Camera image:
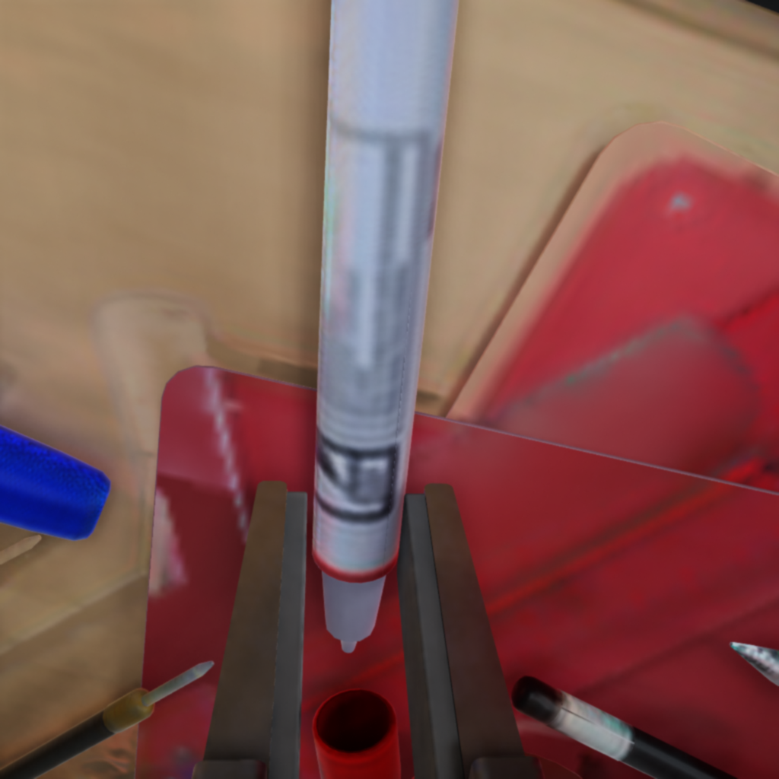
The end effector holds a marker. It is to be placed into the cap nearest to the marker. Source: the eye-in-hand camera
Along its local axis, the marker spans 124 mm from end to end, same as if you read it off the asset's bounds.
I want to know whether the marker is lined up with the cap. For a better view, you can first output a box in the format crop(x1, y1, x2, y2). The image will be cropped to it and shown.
crop(170, 439, 510, 779)
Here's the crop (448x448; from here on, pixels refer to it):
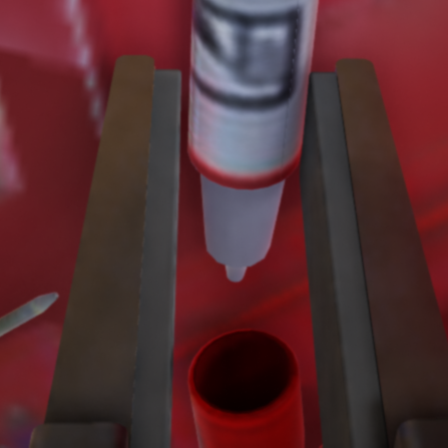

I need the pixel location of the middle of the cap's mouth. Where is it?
(243, 370)

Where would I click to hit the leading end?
(235, 275)

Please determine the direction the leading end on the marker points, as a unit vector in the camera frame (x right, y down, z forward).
[-0.09, 0.83, 0.55]

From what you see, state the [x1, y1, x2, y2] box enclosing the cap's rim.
[196, 333, 290, 411]

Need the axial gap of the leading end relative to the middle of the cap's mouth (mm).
15.9 mm

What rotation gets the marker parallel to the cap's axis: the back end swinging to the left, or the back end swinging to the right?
left

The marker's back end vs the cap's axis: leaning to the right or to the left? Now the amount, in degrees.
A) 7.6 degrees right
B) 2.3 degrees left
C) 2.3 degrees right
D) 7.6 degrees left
A

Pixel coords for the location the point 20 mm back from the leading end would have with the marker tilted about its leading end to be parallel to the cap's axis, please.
(222, 164)

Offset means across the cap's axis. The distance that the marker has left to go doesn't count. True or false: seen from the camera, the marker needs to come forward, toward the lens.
True

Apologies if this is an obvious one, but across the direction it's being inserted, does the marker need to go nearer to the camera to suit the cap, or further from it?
nearer

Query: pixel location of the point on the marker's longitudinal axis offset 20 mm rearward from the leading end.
(244, 172)

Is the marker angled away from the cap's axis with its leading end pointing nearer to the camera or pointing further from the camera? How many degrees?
further, 5.6 degrees

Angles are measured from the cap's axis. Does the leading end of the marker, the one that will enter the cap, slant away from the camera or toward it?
away

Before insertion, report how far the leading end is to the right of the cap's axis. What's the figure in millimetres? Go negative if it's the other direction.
0.4

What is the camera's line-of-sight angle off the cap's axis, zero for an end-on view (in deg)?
40.3 degrees

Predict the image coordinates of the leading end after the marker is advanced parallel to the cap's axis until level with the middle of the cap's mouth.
(244, 354)
